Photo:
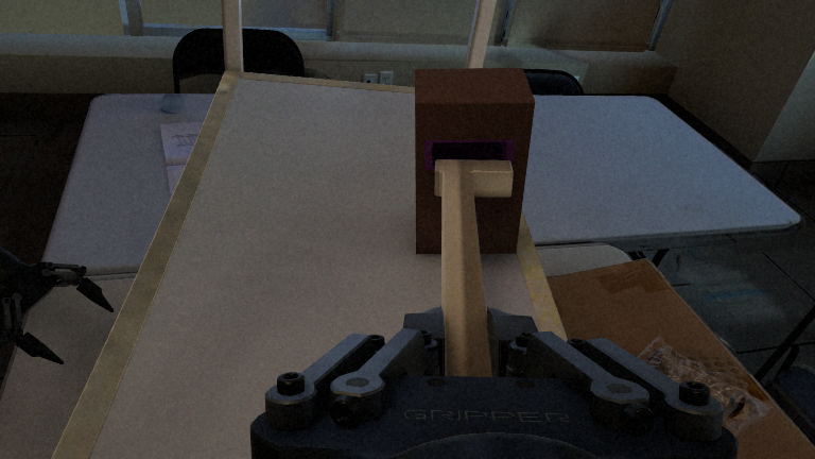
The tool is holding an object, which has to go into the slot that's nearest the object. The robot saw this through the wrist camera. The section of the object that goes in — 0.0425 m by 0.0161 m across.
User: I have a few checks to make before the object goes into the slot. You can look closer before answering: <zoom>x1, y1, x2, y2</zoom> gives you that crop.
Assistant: <zoom>300, 40, 680, 420</zoom>
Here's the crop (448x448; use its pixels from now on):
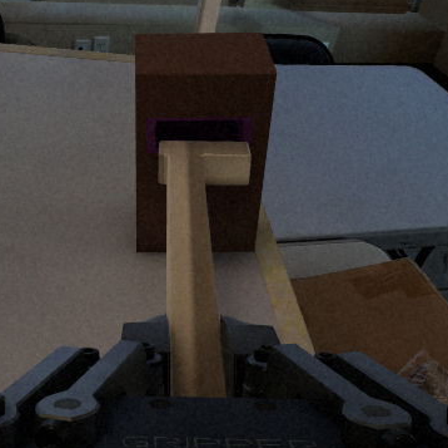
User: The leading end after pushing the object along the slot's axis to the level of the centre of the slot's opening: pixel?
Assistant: [200, 141]
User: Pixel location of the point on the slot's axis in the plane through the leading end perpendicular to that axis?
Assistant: [201, 149]
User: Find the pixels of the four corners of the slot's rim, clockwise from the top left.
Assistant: [155, 121], [244, 120], [241, 149], [155, 150]
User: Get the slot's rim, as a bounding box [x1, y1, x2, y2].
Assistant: [155, 120, 244, 150]
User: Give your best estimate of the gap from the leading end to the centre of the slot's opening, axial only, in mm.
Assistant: 13.4
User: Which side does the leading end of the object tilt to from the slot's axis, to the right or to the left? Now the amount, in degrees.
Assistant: 1 degree right
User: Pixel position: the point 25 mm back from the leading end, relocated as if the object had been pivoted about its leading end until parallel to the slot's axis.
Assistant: [207, 185]
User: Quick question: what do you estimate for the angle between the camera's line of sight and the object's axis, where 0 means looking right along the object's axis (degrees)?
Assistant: 25
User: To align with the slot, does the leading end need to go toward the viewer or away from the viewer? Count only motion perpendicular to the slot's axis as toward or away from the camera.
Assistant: toward
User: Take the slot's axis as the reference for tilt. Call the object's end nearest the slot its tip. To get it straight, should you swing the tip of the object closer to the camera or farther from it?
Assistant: closer
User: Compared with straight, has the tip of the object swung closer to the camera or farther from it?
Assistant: farther
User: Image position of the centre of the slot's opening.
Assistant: [199, 135]
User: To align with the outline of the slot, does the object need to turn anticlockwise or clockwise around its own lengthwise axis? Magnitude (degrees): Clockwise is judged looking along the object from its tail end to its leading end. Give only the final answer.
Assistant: 0 degrees
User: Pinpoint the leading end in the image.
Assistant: [202, 155]
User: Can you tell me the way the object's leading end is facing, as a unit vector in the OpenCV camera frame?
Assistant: [0.05, -0.51, 0.86]
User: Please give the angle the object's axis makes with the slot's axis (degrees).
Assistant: 8
